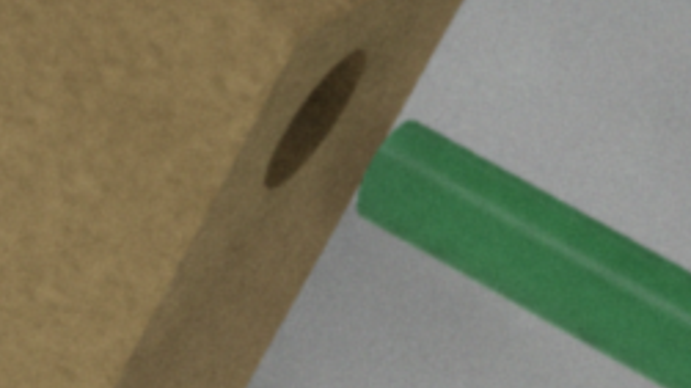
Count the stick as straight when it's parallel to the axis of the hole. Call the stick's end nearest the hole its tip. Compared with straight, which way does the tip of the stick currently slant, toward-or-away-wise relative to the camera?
Away from the camera
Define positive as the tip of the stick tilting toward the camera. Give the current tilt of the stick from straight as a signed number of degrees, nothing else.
-9
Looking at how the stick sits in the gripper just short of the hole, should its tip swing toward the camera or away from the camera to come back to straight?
Its tip should swing 9° toward the camera.
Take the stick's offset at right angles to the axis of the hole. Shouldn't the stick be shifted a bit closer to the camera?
Yes
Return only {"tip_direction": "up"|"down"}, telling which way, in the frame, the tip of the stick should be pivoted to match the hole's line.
{"tip_direction": "up"}
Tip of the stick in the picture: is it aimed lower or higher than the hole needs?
lower
